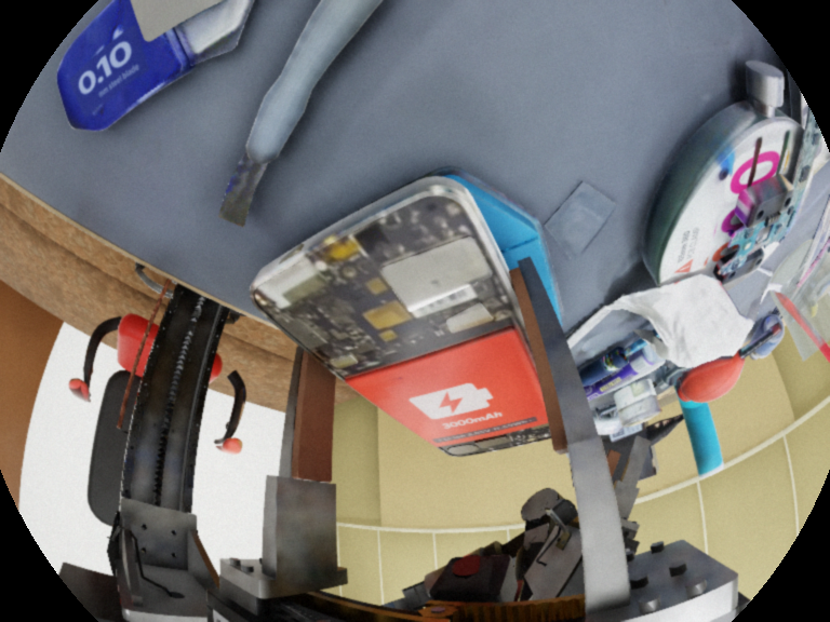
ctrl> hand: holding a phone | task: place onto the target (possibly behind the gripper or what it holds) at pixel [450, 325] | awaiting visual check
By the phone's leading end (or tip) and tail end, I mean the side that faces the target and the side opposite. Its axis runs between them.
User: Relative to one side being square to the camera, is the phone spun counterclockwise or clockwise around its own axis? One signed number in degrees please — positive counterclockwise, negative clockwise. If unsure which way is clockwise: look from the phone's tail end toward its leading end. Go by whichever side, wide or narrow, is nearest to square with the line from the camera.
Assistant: +23

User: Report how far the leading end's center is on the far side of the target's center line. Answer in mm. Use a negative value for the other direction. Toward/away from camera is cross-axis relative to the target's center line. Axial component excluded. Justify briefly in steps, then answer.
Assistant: Leading end at (456, 374), target at (450, 325)
Gap along the axis ≈ 20.2 mm
Pushed straight on, it lands at (450, 331)
Its miss has a component of 5.4 px away from the camera
Scale that way ≈ 1.21 px/mm
Offset = 5.4 / 1.21 = 4.5 mm
=> +4.5

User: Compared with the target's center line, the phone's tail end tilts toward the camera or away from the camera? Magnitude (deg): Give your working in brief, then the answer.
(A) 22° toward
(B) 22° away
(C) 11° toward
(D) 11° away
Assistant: Leading end at (456, 374)
10 mm back along its center line: (457, 395)
If it were straight, that would be at (459, 397)
The difference has a component of 1.5 px toward the camera
At about 0.8 px/mm, that's 1.5 / 0.8 = 1.9 mm
Its tail end leans asin(1.9 / 10) = 11° that way, so its leading end points away from the camera
=> C

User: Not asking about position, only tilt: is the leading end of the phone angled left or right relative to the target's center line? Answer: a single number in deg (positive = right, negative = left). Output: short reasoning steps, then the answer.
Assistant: Leading end at (456, 374)
10 mm back along its center line: (457, 395)
If it were straight, that would be at (459, 397)
The difference has a component of 2.2 px left
At about 2.61 px/mm, that's 2.2 / 2.61 = 0.8 mm
Its tail end leans asin(0.8 / 10) = 5° that way, so its leading end points right
=> +5

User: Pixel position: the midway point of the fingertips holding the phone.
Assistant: (406, 324)
